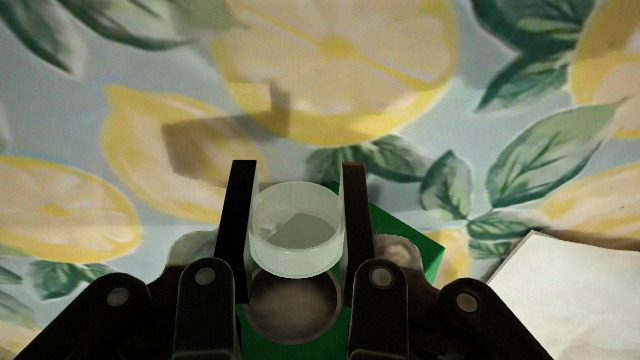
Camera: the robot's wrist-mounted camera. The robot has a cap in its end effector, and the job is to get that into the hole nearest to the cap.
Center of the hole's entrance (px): (292, 296)
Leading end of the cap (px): (297, 242)
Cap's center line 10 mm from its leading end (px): (296, 217)
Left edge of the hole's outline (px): (246, 298)
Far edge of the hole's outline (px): (291, 258)
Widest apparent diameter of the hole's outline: 91 px
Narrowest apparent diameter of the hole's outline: 80 px
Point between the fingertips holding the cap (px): (298, 184)
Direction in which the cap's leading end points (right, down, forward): [-0.02, 0.77, 0.64]
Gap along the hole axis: 34 mm
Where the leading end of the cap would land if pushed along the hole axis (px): (298, 301)
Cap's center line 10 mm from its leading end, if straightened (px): (296, 220)
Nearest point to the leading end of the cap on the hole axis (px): (289, 237)
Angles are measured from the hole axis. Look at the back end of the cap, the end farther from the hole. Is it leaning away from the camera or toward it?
Away
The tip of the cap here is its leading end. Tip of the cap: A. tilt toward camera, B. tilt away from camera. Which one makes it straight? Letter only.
B
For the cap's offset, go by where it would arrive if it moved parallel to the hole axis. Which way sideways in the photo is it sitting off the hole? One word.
right
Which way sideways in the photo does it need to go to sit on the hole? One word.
left
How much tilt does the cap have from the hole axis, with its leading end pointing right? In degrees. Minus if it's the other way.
-1
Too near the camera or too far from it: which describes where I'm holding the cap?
Too near the camera.
